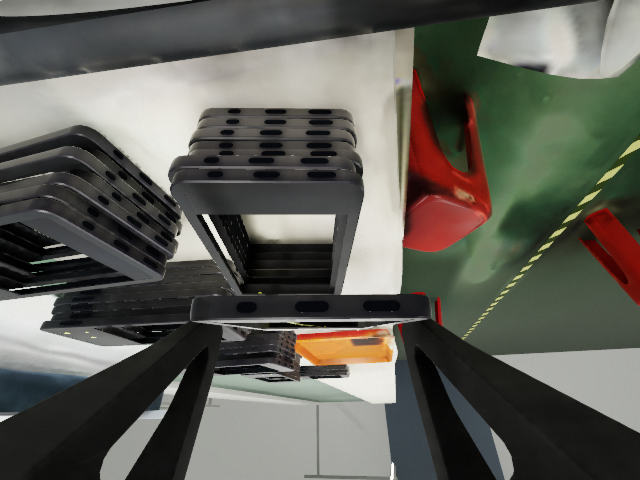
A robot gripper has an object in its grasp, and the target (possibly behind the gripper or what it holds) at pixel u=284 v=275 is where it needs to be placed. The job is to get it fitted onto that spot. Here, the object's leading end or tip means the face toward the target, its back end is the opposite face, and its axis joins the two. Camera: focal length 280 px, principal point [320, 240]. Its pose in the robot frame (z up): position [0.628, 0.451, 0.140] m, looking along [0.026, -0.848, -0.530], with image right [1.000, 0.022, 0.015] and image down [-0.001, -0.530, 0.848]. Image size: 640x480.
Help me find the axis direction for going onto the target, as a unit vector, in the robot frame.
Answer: [0.00, 0.00, -1.00]

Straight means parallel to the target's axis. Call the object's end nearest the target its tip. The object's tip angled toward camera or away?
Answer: toward

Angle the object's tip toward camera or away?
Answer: away

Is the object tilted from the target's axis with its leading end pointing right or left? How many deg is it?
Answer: left, 1°

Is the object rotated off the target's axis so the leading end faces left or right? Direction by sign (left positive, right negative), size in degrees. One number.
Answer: 1

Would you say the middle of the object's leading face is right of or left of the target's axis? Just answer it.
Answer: right

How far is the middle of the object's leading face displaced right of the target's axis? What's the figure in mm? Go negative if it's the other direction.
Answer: 17.5

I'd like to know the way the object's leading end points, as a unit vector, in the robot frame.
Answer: [0.00, 0.23, -0.97]

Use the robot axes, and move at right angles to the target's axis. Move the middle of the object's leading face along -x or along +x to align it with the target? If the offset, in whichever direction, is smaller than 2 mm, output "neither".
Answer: -x

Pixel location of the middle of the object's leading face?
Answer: [313, 311]

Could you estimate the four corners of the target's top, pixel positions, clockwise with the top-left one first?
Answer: [160, 180], [369, 181], [336, 315], [248, 315]

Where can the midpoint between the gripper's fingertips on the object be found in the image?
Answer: [312, 318]

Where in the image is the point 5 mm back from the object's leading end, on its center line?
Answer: [313, 321]

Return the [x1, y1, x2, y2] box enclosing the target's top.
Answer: [160, 180, 369, 315]

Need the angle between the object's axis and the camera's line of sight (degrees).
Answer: 85°

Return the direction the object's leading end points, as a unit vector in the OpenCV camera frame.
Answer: [-0.01, -0.95, 0.32]

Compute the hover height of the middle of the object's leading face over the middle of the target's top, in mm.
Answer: 22.7 mm

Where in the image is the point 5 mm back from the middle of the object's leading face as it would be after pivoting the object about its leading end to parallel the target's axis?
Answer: [313, 320]

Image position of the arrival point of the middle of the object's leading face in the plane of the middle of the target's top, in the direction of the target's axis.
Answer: [313, 275]
